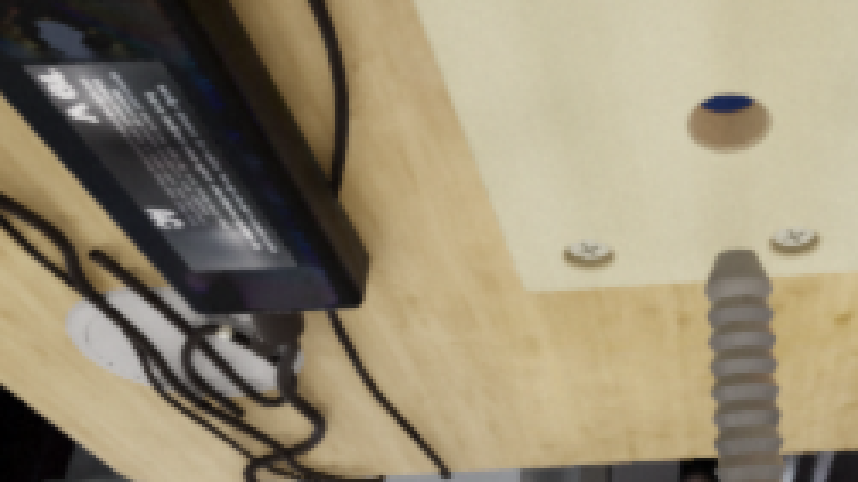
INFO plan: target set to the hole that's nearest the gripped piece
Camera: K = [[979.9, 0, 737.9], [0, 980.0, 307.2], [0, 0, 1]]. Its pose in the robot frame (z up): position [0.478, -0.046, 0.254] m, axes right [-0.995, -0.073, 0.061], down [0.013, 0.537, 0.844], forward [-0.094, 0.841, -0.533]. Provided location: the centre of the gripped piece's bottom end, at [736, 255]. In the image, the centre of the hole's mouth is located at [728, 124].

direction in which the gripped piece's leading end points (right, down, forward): [-0.06, -0.96, 0.26]
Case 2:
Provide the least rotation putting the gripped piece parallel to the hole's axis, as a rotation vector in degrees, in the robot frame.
[17, 2, 0]
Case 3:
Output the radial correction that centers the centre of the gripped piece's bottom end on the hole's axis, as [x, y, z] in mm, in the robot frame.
[-0.9, 4.4, 0.0]
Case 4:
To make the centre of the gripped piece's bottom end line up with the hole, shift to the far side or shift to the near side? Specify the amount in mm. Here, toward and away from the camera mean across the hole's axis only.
4 mm to the far side
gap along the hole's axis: 28 mm
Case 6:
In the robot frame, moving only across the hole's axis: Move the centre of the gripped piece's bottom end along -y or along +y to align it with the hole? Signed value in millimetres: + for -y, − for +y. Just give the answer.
-4
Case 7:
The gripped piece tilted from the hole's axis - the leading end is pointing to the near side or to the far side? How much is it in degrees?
17.3° to the near side
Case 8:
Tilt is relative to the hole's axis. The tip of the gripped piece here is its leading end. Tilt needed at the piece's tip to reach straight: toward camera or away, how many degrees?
Away, 17.3°
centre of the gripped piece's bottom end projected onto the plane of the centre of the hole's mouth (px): [725, 104]
